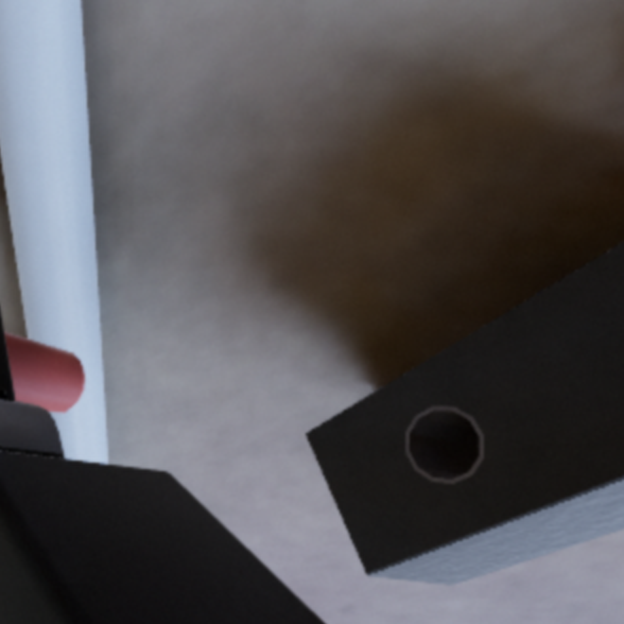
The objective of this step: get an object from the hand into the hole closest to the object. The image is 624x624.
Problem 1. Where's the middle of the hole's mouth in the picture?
x=442, y=444
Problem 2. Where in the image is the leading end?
x=73, y=385
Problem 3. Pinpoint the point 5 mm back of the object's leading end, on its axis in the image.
x=51, y=379
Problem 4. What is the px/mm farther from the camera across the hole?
4.1
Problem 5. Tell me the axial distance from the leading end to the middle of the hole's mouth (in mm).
115.1
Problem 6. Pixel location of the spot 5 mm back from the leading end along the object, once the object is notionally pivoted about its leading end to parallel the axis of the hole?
x=50, y=381
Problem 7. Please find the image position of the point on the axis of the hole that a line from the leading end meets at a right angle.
x=47, y=368
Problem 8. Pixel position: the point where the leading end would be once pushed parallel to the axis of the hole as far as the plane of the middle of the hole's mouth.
x=489, y=462
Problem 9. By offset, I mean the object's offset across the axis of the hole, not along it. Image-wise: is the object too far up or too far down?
Too far down
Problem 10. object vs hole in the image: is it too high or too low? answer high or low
low
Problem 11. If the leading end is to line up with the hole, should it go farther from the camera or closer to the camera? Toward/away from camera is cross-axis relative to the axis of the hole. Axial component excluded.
farther
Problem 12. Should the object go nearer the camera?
No
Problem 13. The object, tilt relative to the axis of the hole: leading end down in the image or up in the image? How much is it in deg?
3 degrees down
